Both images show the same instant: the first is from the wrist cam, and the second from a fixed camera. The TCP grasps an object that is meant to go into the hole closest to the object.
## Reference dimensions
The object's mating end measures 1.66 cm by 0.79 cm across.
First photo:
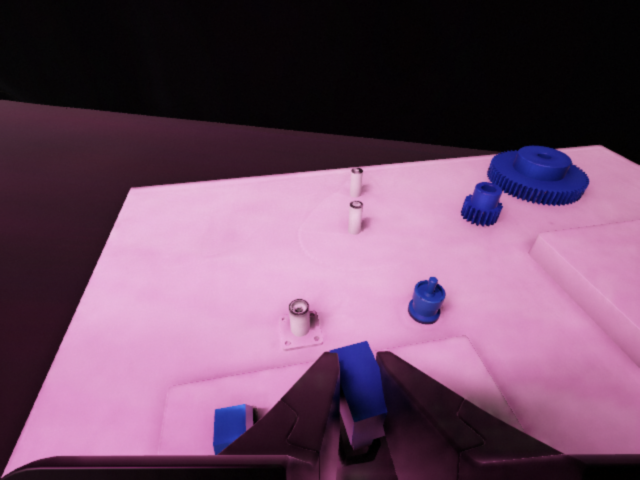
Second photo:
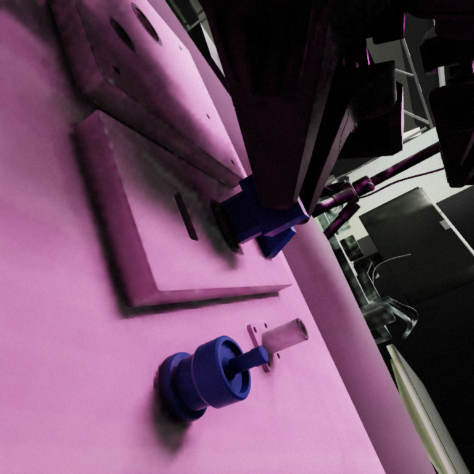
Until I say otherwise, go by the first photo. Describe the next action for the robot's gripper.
Turn the object 5 degrees clockwise, as seen from its rear end. Then push it straight in.
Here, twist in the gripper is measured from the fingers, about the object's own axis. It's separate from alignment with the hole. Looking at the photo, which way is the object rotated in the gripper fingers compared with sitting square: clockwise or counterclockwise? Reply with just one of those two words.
counterclockwise
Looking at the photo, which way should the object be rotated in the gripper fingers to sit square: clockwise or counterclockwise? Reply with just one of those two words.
clockwise
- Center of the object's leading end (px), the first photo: (356, 419)
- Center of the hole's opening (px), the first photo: (353, 423)
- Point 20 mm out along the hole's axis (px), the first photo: (358, 394)
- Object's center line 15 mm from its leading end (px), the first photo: (358, 397)
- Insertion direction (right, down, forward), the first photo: [0.00, 0.76, 0.65]
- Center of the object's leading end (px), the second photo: (230, 223)
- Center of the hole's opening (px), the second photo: (225, 226)
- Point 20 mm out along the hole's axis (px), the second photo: (271, 200)
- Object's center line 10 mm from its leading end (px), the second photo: (253, 211)
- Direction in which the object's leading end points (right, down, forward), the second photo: [-0.85, 0.44, 0.30]
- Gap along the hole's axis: 2 mm
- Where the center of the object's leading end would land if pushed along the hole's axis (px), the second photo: (225, 226)
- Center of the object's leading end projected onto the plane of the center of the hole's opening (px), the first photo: (355, 422)
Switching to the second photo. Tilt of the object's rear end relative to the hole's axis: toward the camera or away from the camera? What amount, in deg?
0 degrees
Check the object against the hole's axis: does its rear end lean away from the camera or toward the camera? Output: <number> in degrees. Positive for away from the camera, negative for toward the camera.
0
